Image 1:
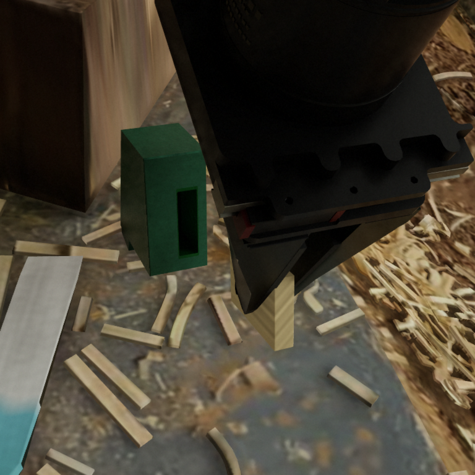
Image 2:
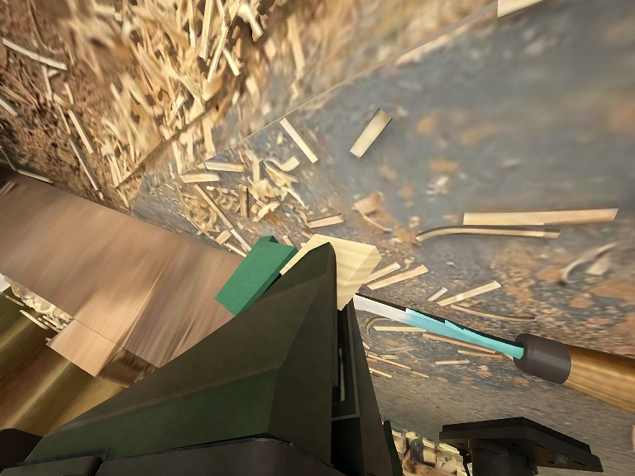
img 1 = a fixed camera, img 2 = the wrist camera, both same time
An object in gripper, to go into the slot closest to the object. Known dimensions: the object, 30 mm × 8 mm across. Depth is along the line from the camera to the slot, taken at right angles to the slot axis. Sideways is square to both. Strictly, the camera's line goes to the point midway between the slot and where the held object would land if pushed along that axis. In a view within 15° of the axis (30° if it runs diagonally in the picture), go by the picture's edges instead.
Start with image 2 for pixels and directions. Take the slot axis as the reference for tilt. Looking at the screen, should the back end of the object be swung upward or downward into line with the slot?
upward
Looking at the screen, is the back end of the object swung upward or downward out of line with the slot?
downward
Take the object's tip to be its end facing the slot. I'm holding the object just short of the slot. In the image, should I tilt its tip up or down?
Down
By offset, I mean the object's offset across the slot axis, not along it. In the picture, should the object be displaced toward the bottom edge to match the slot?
Yes
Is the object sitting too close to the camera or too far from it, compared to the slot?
Too close
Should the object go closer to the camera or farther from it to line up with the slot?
Farther
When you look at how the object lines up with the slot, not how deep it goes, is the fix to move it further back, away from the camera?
Yes
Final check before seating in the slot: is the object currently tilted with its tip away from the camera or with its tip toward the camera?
It is tilted with its tip 2.3° away from the camera.
